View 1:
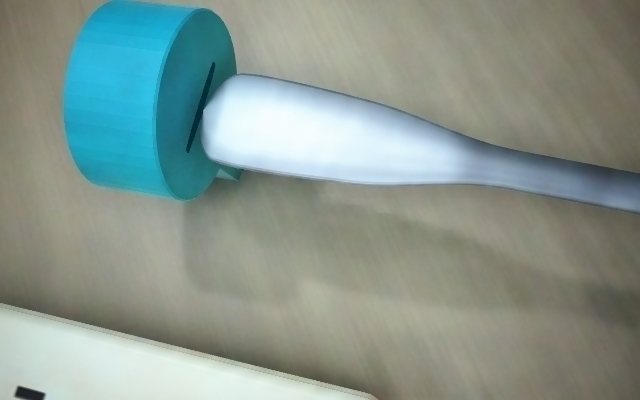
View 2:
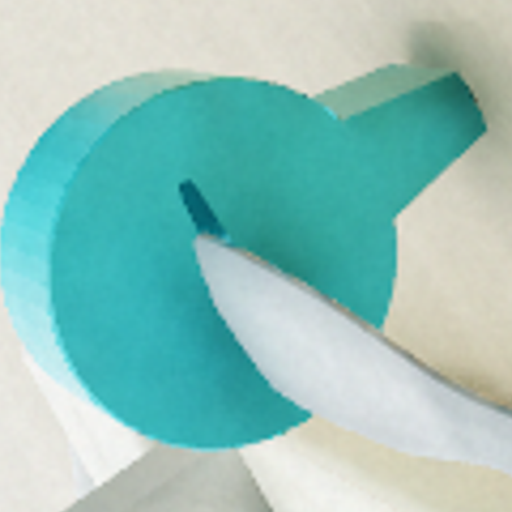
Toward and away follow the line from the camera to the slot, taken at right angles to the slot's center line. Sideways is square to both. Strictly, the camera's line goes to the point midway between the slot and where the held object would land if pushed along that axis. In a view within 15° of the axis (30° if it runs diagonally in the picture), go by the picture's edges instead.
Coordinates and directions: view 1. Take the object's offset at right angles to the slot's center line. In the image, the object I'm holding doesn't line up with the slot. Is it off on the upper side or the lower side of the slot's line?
lower
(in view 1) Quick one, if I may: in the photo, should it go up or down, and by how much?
Up, 0.9 mm
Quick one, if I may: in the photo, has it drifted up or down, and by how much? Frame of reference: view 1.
Down, 0.9 mm
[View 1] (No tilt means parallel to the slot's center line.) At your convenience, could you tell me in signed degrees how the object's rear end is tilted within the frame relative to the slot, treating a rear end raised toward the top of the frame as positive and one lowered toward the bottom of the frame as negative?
-4°
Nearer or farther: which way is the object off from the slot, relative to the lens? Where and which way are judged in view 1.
Nearer
